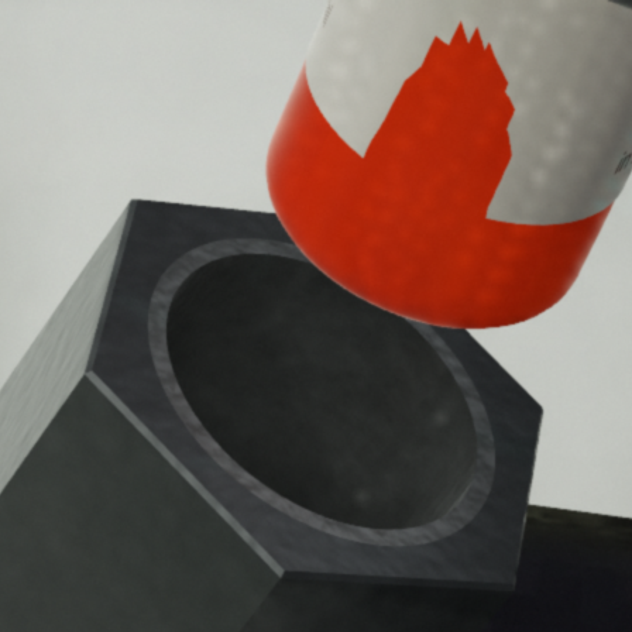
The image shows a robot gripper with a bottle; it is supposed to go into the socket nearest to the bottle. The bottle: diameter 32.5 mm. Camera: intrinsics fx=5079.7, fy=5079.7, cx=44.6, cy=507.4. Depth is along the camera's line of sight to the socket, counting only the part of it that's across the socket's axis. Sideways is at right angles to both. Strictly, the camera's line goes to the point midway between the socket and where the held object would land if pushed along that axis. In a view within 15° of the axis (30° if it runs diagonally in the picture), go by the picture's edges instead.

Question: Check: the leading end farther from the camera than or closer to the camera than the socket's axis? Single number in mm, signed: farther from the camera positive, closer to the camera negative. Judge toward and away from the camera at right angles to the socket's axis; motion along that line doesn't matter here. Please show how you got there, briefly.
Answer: Leading end at (411,235), socket at (323,389)
Gap along the axis ≈ 27.2 mm
Pushed straight in, it lands at (277,414)
Its miss has a component of 47.7 px closer to the camera
Scale that way ≈ 6.2 px/mm
Offset = 47.7 / 6.2 = 7.7 mm
Answer: -7.7

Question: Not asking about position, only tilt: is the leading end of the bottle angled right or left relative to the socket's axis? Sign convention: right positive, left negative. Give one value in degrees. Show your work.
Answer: Leading end at (411,235)
20 mm back along its center line: (485,71)
If it were straight, that would be at (516,95)
The difference has a component of 38.4 px left
At about 10.76 px/mm, that's 38.4 / 10.76 = 3.6 mm
Its tail end leans asin(3.6 / 20) = 10° that way, so its leading end points right
Answer: 10

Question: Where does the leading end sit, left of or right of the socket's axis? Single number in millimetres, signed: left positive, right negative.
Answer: 2.2

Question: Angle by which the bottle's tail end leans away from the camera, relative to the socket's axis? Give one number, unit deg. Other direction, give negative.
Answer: 2
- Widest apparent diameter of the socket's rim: 354 px
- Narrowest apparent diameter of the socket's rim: 217 px
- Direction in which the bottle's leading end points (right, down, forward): [-0.30, 0.73, 0.61]
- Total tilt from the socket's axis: 10 degrees
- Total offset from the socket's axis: 8.0 mm
